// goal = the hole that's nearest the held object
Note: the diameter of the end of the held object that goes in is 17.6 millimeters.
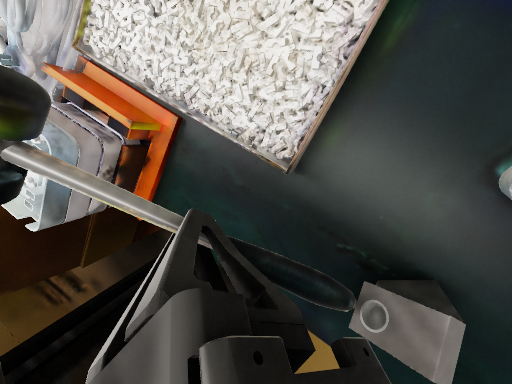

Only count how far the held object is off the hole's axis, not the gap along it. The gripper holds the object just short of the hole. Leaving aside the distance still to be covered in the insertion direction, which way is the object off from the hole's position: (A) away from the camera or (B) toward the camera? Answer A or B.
A
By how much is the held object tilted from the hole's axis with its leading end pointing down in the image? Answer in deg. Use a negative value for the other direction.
+0.4
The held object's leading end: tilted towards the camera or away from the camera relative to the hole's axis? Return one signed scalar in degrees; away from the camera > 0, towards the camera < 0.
-0.6
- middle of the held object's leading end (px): (353, 303)
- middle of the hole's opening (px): (373, 315)
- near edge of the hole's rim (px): (386, 321)
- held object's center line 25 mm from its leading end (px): (334, 295)
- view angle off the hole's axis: 30.1°
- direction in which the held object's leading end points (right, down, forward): [0.77, 0.47, 0.43]
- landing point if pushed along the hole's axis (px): (360, 306)
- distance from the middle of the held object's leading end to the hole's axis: 13.7 mm
